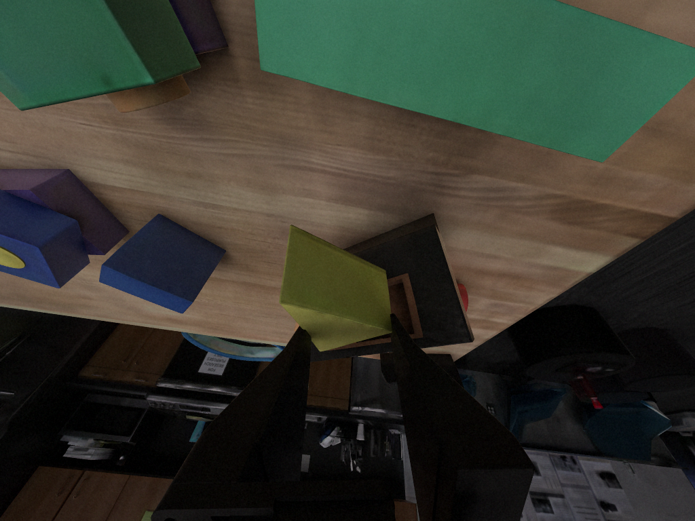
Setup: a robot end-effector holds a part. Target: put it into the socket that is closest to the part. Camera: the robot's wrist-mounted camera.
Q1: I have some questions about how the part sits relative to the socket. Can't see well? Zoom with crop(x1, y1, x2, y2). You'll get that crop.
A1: crop(170, 160, 490, 480)
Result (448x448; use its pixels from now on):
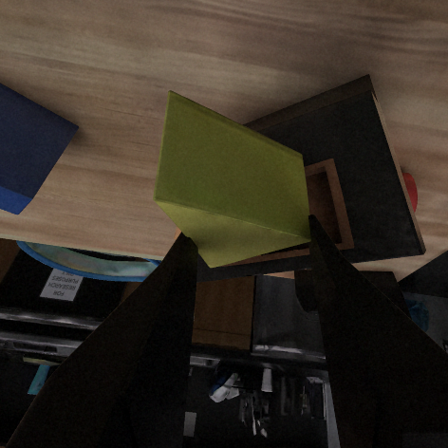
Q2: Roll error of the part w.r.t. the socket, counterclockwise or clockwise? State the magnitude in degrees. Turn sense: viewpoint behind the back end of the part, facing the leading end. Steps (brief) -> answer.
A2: Across its leading end, its midline runs from (252,180) to (256,256)
Matched to the socket, that would run from (254,180) to (254,256)
So it's rolled about 3° counterclockwise
So: 3 deg counterclockwise
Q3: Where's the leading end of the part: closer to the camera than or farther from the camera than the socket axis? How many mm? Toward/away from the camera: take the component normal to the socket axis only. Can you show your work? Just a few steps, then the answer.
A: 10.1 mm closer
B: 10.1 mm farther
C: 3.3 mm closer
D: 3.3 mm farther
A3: Leading end at (254,216), socket at (273,216)
Gap along the axis ≈ 27.7 mm
Pushed straight in, it lands at (278,216)
Its miss has a component of 5.0 px closer to the camera
Scale that way ≈ 1.52 px/mm
Offset = 5.0 / 1.52 = 3.3 mm
So: C
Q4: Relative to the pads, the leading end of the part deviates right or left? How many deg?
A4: 46 deg right
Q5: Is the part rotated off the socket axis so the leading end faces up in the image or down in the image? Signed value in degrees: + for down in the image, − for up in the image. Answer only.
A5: +10
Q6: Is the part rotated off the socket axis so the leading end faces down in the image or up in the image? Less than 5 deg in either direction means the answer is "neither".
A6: down
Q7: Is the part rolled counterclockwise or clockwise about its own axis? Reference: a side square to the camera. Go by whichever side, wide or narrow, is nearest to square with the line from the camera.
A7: counterclockwise
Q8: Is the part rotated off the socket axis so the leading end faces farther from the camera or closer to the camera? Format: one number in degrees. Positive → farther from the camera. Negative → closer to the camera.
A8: -19
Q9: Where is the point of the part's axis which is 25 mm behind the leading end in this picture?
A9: (214,205)
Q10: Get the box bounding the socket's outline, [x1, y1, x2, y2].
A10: [218, 166, 343, 261]
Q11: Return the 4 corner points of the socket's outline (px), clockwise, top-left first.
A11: (218,195), (324,166), (343,242), (226,261)
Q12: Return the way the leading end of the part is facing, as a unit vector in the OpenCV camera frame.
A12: [0.75, 0.33, 0.57]
